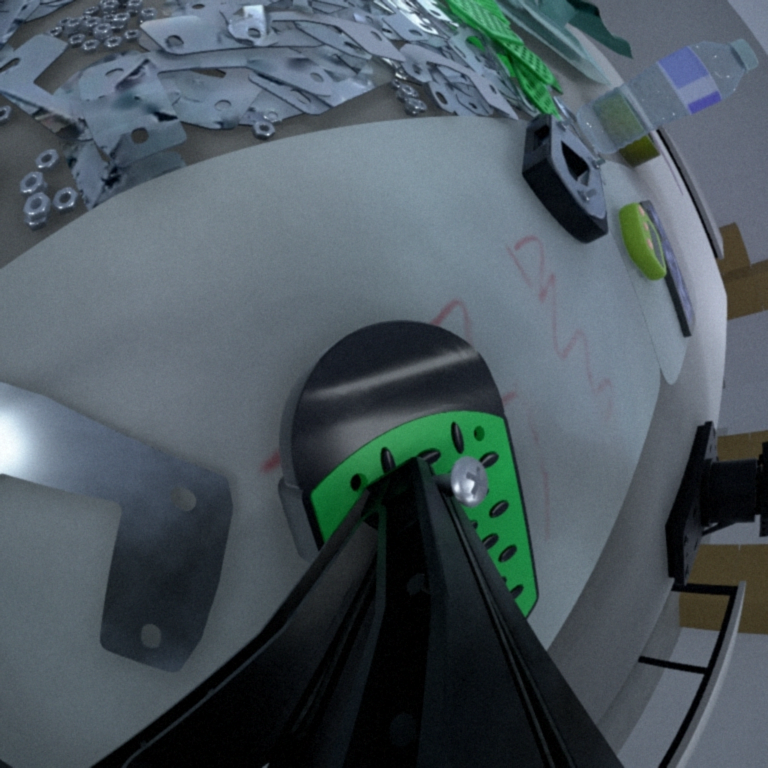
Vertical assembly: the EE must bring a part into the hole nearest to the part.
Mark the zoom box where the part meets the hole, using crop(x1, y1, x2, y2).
crop(320, 430, 470, 580)
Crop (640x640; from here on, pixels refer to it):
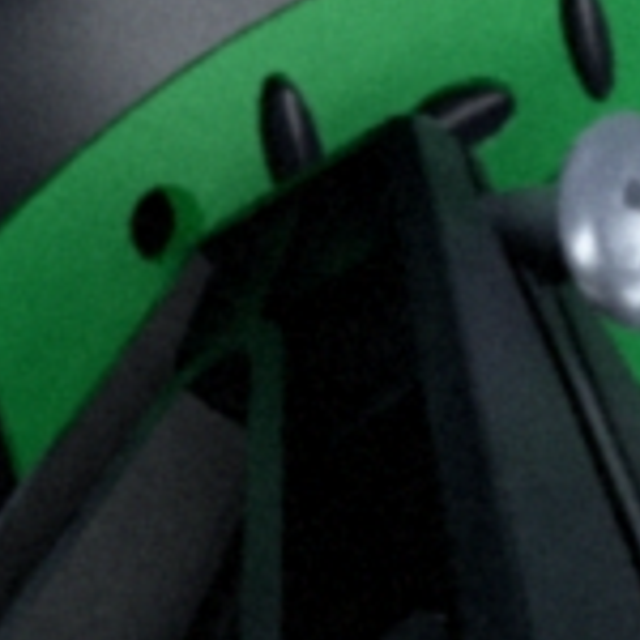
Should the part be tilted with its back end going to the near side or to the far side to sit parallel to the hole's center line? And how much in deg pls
Near side, 2°
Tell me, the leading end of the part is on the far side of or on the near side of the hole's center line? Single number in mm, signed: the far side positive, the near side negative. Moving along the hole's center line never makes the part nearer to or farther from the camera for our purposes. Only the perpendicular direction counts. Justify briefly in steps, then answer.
Leading end at [193, 279], hole at [167, 226]
Gap along the axis ≈ 2.1 mm
Pushed straight in, it lands at [173, 275]
Its miss has a component of 15.1 px to the far side
Scale that way ≈ 17.39 px/mm
Offset = 15.1 / 17.39 = 0.9 mm
Answer: 0.9
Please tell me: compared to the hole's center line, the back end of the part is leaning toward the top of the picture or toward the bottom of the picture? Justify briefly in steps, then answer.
Leading end at [193, 279]
20 mm back along its center line: [462, 247]
If it were straight, that would be at [438, 326]
The difference has a component of 82.0 px toward the top of the picture
At about 25.02 px/mm, that's 82.0 / 25.02 = 3.3 mm
Its back end leans asin(3.3 / 20) = 9° that way, so its leading end points toward the bottom of the picture
Answer: Up
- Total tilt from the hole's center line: 10°
